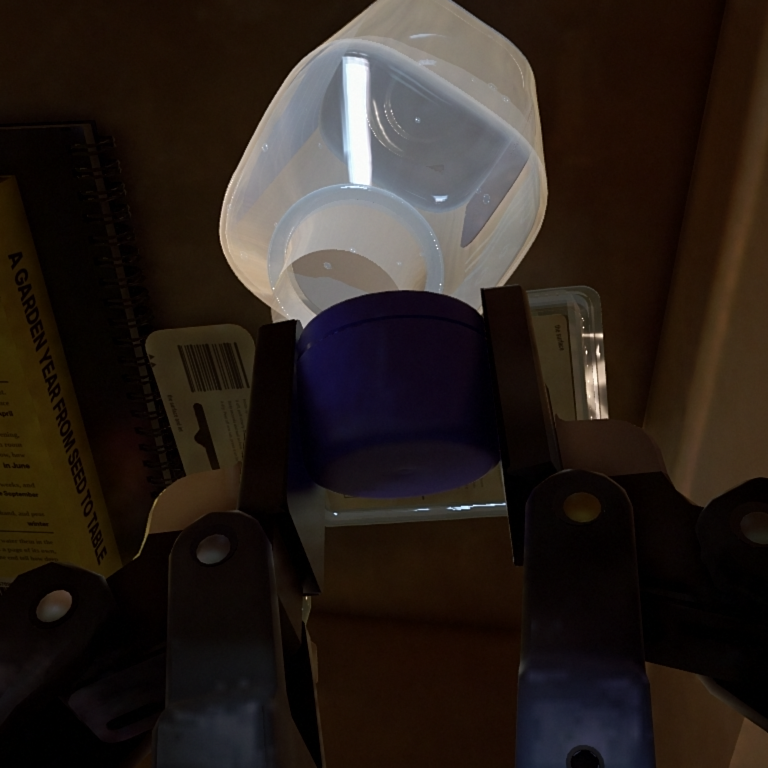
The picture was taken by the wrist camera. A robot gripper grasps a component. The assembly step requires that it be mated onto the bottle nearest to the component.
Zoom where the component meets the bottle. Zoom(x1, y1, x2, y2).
zoom(170, 80, 610, 520)
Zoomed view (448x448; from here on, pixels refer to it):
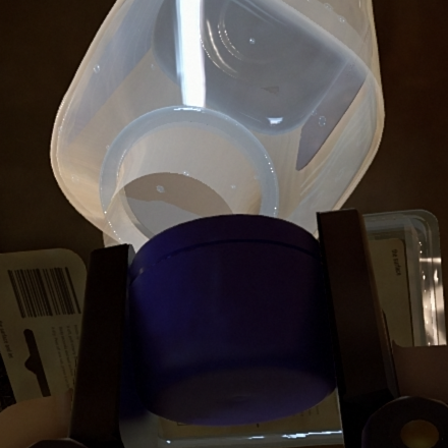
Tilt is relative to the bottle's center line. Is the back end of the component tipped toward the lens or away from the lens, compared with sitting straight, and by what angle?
Away from the lens, 32°
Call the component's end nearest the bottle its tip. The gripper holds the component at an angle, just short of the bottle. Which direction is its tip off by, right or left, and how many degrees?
Left, 21 degrees
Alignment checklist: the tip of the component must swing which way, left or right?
right
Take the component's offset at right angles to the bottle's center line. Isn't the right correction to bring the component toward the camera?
No
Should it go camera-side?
No.
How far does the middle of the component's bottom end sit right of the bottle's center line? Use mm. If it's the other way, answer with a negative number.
+10
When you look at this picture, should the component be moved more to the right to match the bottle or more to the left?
left
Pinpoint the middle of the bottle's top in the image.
[170, 238]
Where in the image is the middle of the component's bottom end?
[226, 261]
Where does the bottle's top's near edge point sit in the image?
[190, 176]
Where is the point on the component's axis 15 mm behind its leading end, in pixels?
[235, 354]
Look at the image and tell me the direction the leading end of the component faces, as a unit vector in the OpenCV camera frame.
[-0.08, -0.91, 0.42]
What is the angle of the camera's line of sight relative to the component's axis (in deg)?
62
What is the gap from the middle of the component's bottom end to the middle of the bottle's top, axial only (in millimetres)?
11
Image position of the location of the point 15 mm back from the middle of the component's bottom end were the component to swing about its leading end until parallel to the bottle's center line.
[213, 310]
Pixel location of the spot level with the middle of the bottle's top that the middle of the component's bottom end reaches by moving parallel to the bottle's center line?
[235, 231]
